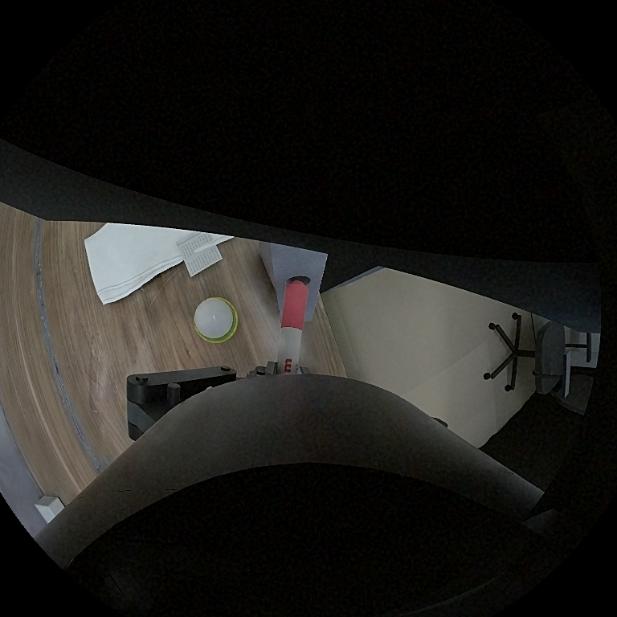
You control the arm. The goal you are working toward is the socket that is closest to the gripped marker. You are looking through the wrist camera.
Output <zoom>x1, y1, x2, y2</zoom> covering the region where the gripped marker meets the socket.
<zoom>250, 240, 390, 380</zoom>
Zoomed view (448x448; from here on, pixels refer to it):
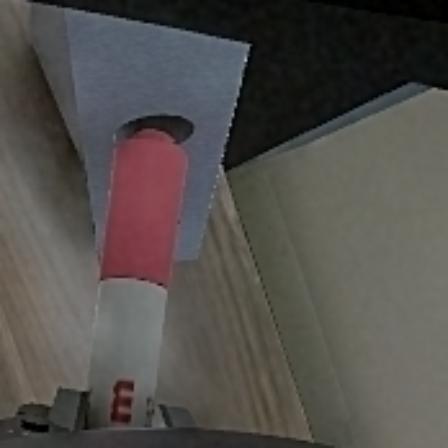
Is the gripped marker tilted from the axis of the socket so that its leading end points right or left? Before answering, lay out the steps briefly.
Leading end at (153, 137)
50 mm back along its center line: (127, 336)
If it were straight, that would be at (181, 335)
The difference has a component of 53.7 px left
At about 4.4 px/mm, that's 53.7 / 4.4 = 12.2 mm
Its tail end leans asin(12.2 / 50) = 14° that way, so its leading end points right
=> right
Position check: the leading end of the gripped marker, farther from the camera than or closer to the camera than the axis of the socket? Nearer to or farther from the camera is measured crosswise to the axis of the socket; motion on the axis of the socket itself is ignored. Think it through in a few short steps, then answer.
Leading end at (153, 137), socket at (154, 133)
Gap along the axis ≈ 3.1 mm
Pushed straight in, it lands at (152, 126)
Its miss has a component of 7.5 px closer to the camera
Scale that way ≈ 1.74 px/mm
Offset = 7.5 / 1.74 = 4.3 mm
=> closer
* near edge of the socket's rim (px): (151, 115)
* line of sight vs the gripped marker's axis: 64°
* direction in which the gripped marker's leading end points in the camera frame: [0.11, -0.93, 0.34]
